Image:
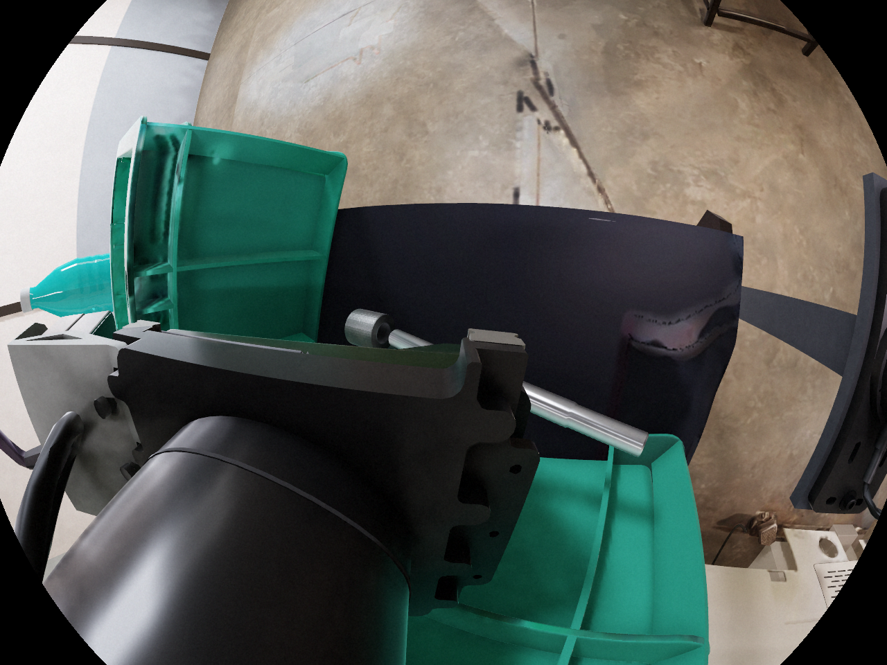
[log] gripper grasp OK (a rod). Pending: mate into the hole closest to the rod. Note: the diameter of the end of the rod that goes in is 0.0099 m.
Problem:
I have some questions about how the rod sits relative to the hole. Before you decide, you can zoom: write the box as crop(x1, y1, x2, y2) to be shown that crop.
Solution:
crop(350, 280, 450, 380)
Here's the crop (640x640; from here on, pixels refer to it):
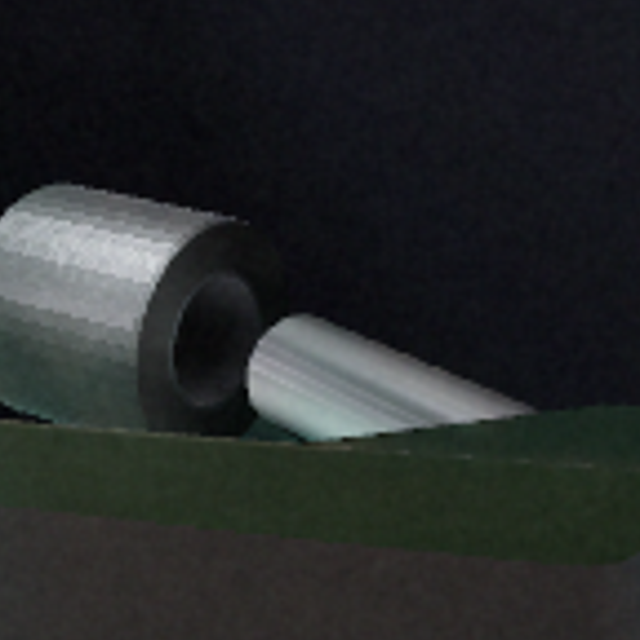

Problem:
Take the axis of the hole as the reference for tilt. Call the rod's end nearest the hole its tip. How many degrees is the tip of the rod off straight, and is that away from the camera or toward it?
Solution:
12.1°, away from the camera

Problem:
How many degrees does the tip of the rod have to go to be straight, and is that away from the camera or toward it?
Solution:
12.1°, toward the camera

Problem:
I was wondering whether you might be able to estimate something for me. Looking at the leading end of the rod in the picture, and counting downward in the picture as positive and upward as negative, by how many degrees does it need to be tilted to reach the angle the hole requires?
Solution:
+7.1°

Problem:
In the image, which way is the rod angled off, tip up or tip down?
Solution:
Tip up

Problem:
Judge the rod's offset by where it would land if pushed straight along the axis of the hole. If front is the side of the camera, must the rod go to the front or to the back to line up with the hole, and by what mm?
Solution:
To the front, 2 mm.

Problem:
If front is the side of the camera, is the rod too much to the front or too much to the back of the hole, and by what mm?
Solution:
Too much to the back, 2 mm.

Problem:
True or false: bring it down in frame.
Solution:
False
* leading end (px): [286, 366]
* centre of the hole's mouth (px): [216, 340]
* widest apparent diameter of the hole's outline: 133 px
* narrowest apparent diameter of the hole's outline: 80 px
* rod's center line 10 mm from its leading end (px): [360, 400]
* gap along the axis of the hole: 7 mm
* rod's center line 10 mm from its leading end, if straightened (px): [379, 389]
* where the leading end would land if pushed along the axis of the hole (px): [225, 351]
